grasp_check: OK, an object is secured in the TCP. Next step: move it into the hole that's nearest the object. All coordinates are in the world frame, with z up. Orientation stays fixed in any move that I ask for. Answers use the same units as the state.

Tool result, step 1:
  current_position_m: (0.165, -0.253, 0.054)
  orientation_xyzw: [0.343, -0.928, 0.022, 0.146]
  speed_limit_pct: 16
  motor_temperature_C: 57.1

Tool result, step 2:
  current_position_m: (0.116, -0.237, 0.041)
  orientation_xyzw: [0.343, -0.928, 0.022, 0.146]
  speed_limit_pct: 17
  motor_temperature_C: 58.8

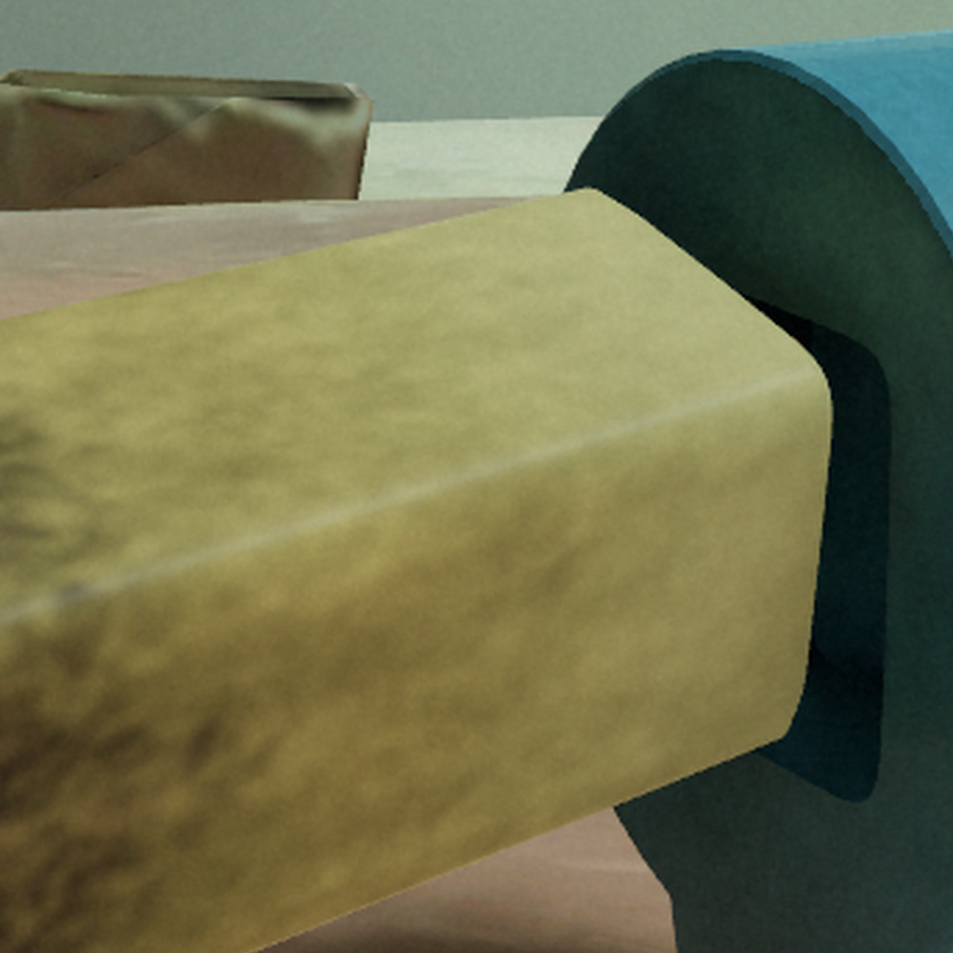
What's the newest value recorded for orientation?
[0.343, -0.928, 0.022, 0.146]
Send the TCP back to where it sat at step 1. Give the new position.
(0.165, -0.253, 0.054)
